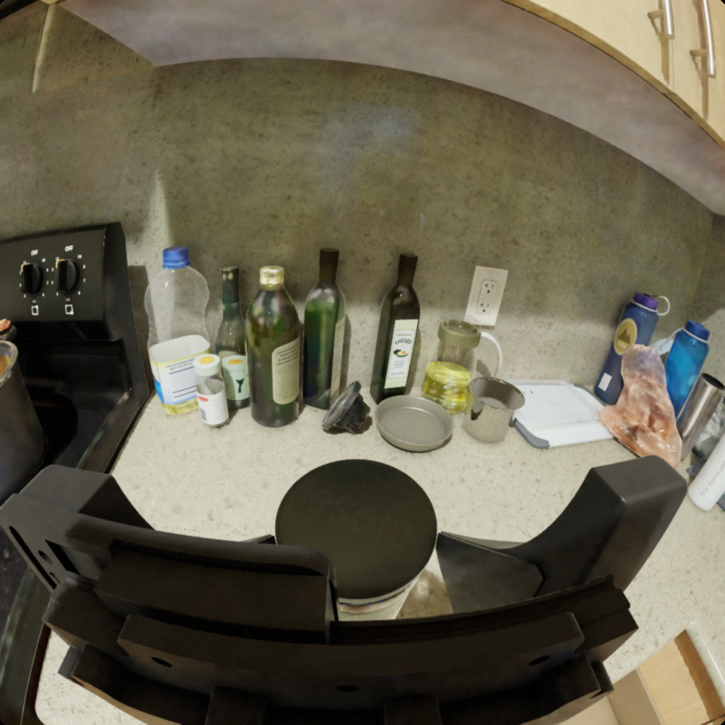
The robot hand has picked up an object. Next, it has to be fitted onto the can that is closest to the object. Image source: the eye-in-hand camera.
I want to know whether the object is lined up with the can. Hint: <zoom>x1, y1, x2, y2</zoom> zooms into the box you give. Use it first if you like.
<zoom>200, 430, 450, 680</zoom>
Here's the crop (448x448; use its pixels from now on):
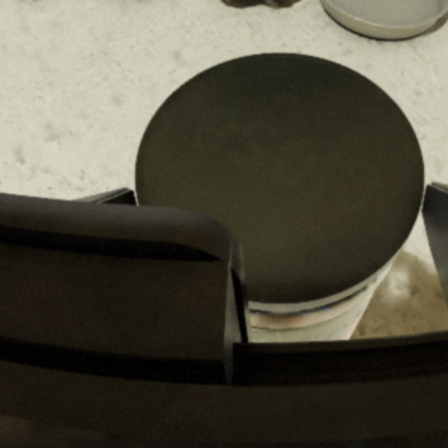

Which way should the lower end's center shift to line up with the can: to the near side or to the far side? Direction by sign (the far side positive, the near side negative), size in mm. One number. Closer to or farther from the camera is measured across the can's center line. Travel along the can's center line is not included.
-1.6

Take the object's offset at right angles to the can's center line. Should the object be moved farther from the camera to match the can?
No

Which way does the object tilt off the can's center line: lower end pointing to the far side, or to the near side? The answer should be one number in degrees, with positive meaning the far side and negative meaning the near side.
8

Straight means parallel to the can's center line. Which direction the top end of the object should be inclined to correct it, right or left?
It should be inclined to the right.

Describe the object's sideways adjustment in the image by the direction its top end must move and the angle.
Right, 4°

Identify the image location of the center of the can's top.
(276, 198)

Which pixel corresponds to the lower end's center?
(279, 178)

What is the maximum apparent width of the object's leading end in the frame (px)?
281 px

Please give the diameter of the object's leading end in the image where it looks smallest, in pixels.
242 px

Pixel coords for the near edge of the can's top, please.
(255, 315)

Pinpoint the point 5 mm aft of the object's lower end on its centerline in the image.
(279, 170)

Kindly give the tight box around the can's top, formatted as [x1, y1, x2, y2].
[143, 102, 402, 316]

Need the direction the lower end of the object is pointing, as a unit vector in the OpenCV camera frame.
[-0.01, 0.81, 0.59]

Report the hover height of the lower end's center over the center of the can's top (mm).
8.1 mm

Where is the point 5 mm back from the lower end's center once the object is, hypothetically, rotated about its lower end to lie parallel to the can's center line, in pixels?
(281, 168)

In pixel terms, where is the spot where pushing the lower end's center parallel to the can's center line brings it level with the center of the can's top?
(277, 193)
